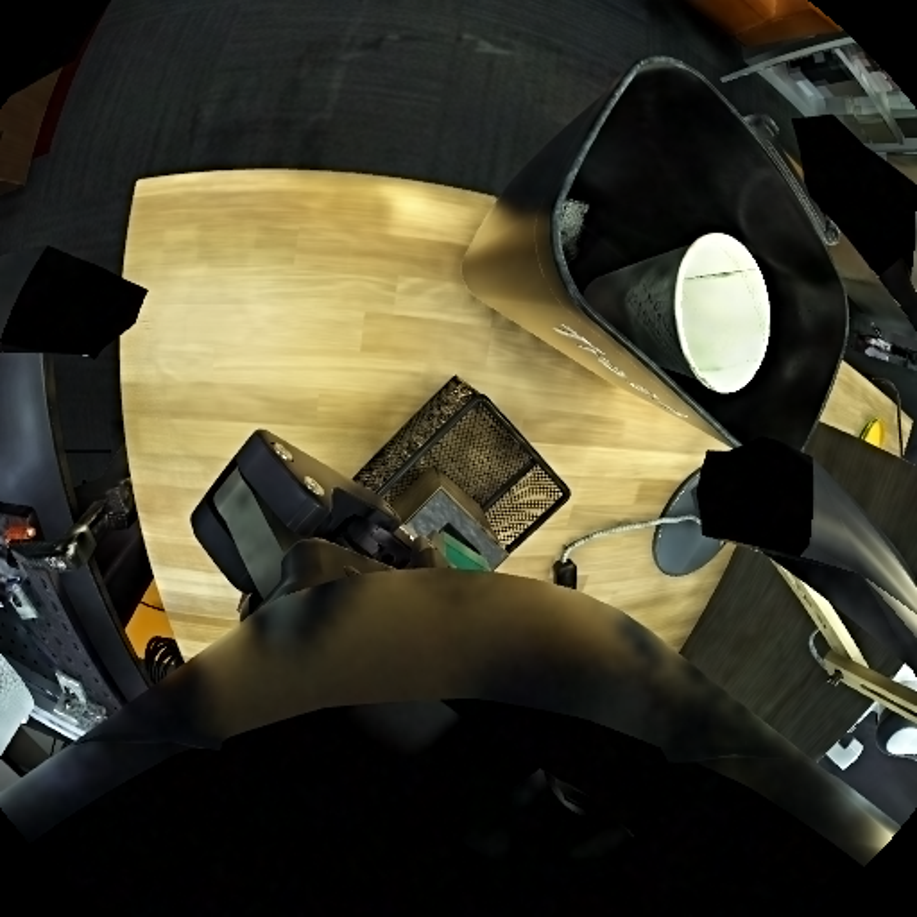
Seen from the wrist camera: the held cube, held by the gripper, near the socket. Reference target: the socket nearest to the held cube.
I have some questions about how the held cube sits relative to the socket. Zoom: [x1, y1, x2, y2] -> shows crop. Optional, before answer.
[370, 480, 550, 660]
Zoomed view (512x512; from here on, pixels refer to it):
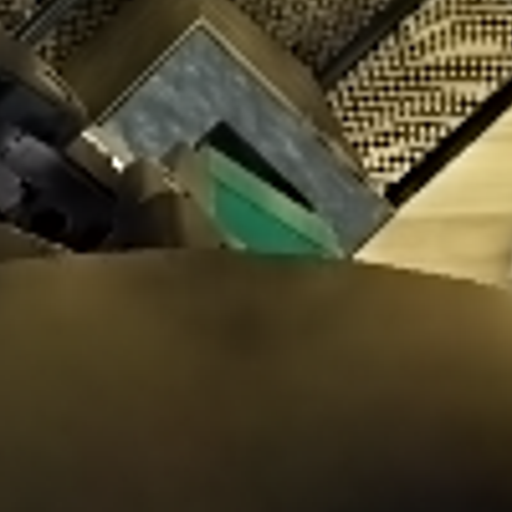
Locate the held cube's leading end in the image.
(225, 245)
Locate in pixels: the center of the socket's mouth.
(223, 210)
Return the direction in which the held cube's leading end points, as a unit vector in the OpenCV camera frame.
[-0.02, 0.02, 1.00]
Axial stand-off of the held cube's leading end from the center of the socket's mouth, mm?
Hard to tell from nearly end-on: probably 39 to 63 mm. A side view would help.
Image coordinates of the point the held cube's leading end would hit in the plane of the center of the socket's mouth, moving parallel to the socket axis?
(224, 192)
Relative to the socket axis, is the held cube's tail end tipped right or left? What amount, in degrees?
Can't tell exactly from this view: somewhere between 10 degrees left and 36 degrees right. I'd look again from closer, or from another side.
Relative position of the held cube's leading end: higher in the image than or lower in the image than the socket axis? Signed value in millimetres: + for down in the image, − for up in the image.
-4
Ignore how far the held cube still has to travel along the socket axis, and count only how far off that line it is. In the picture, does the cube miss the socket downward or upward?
It misses upward in the picture.
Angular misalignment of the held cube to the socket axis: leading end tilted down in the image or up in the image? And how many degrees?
Unclear from this view: probably between 30 degrees up and 15 degrees down. I'd look again from closer, or from another side.
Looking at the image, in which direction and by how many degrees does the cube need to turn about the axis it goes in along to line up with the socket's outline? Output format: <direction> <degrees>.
clockwise 10
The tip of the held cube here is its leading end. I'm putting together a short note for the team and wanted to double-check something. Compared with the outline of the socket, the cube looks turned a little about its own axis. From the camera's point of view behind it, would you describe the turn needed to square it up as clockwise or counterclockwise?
Clockwise
